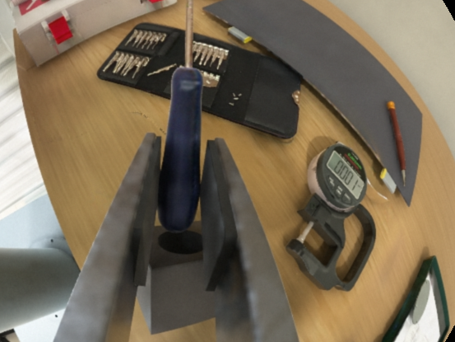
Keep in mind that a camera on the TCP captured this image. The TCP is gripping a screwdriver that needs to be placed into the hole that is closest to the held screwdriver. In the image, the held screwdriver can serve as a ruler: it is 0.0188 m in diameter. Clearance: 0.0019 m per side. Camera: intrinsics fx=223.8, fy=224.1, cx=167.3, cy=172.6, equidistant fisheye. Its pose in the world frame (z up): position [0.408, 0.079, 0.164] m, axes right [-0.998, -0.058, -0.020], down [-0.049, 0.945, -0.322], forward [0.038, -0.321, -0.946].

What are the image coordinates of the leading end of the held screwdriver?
(175, 228)
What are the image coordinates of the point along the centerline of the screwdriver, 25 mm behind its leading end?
(178, 177)
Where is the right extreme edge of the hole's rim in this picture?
(207, 242)
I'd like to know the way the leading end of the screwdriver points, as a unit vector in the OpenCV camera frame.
[-0.05, 0.96, 0.28]
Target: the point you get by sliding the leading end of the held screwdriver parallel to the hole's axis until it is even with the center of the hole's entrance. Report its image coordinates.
(174, 233)
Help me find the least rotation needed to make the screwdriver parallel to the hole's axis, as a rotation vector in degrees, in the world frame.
[4, 0, 1]
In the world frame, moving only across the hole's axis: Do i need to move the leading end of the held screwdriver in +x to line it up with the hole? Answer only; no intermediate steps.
no
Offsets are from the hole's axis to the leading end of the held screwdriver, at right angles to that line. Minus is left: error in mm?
-3.7 mm
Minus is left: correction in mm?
3.7 mm
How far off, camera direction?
6.5 mm too far from the camera.
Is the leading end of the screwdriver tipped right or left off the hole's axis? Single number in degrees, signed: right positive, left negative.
-1
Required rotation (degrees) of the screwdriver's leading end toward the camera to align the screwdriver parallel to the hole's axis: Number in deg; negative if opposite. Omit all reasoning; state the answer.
+4
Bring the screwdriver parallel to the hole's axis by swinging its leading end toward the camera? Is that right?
yes
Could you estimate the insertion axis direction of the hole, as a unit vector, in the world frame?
[0.00, 0.86, -0.51]
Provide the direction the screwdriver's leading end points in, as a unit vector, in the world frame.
[0.01, 0.82, -0.58]
